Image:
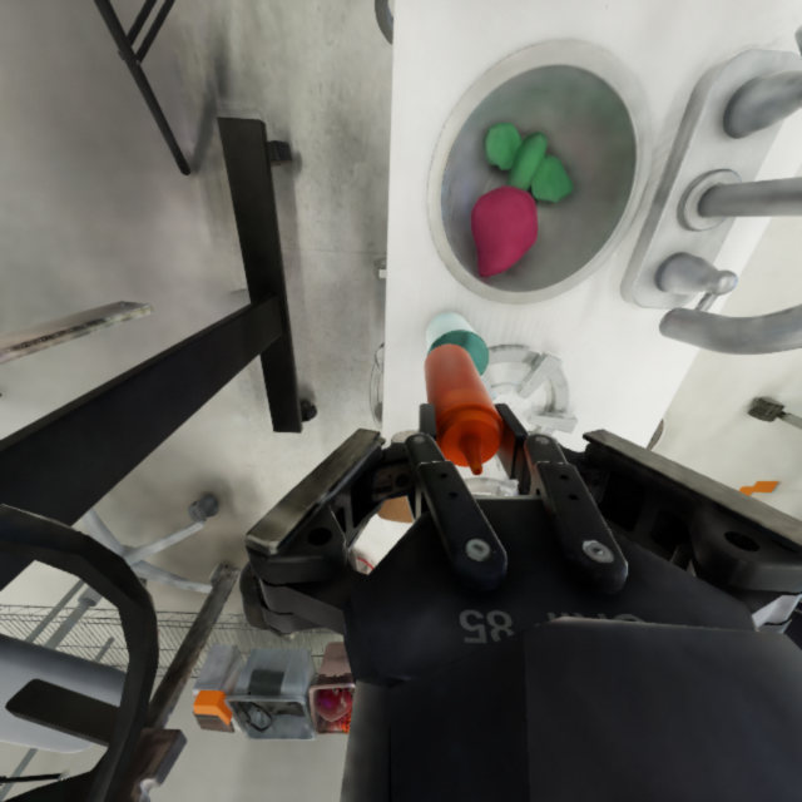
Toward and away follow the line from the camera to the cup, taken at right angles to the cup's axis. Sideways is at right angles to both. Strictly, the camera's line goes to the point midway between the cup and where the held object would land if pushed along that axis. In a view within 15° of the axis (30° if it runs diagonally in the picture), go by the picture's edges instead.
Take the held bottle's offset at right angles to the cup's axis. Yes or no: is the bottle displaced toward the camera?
Yes
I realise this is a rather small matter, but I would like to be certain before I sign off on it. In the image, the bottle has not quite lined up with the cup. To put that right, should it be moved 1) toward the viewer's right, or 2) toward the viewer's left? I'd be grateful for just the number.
1
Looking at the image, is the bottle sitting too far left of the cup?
Yes
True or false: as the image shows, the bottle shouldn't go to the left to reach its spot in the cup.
True
